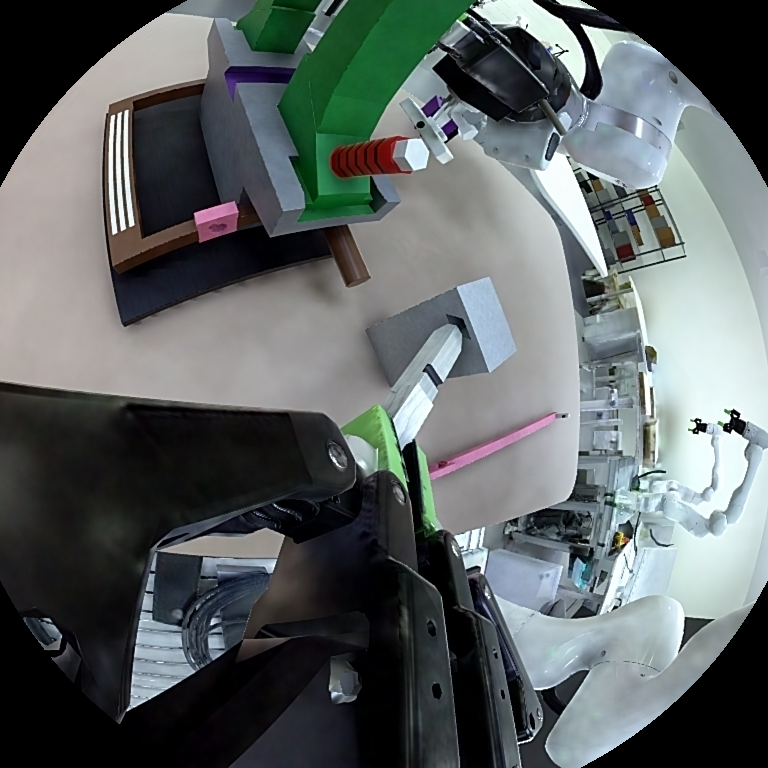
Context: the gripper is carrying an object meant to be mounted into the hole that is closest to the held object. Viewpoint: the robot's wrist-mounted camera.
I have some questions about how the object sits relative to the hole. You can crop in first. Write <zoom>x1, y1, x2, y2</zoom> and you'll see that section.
<zoom>340, 270, 490, 420</zoom>
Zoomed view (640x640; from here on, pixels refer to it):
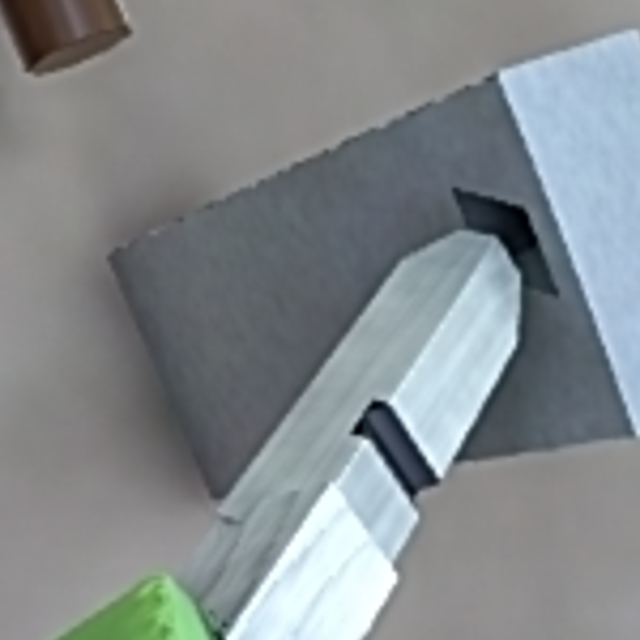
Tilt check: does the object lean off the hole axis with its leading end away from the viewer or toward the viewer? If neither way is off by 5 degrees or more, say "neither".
Away
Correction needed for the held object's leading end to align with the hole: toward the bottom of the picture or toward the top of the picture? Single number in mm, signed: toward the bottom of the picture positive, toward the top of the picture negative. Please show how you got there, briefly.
Leading end at [490, 252], hole at [505, 241]
Gap along the axis ≈ 3.4 mm
Pushed straight in, it lands at [506, 245]
Its miss has a component of 4.1 px toward the bottom of the picture
Scale that way ≈ 7.82 px/mm
Offset = 4.1 / 7.82 = 0.5 mm
Answer: -0.5
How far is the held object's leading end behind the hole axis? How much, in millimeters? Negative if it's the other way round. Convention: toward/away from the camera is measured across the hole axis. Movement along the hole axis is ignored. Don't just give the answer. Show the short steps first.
Leading end at [490, 252], hole at [505, 241]
Gap along the axis ≈ 3.4 mm
Pushed straight in, it lands at [506, 245]
Its miss has a component of 1.0 px away from the viewer
Scale that way ≈ 5.95 px/mm
Offset = 1.0 / 5.95 = 0.2 mm
Answer: 0.2
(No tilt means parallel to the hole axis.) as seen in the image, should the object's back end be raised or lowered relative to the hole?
it should be raised.
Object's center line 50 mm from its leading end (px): [327, 505]
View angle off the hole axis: 39 degrees
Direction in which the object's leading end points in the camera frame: [0.49, -0.63, 0.61]
